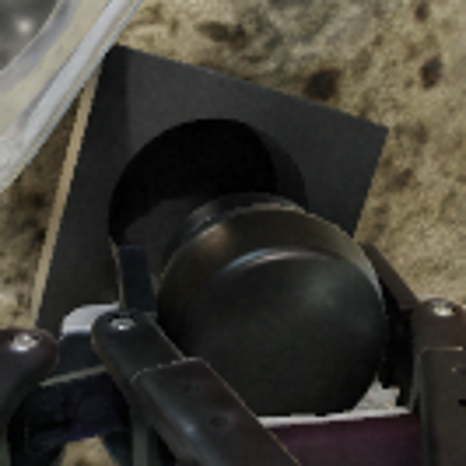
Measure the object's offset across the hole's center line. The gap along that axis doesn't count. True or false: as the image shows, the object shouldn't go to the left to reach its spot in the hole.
False
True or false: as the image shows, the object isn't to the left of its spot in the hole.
True
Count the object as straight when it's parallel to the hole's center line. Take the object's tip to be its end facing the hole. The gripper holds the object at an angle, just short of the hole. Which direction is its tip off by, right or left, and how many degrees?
Right, 6 degrees
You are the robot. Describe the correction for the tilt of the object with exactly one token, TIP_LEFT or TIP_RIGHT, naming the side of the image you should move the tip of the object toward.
TIP_LEFT
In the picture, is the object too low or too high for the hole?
It's too low in the picture.
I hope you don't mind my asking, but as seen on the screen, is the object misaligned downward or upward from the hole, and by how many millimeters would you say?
Downward, 15.3 mm
